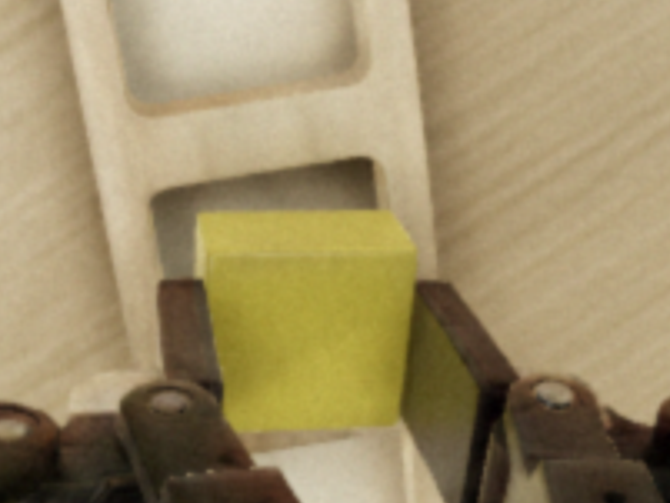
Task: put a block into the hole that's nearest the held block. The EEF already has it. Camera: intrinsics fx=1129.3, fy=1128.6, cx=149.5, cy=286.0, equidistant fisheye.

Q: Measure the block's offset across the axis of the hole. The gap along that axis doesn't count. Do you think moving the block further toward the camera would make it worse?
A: No
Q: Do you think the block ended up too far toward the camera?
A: No
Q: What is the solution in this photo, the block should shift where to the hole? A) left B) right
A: A
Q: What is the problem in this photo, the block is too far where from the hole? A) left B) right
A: B
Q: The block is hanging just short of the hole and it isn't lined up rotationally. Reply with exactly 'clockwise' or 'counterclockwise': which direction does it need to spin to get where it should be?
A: counterclockwise
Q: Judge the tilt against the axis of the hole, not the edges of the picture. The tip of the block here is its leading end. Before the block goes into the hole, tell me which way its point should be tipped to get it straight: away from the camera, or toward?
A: Away
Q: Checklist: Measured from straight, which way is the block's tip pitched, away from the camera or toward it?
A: The tip is pitched 4° toward the camera.
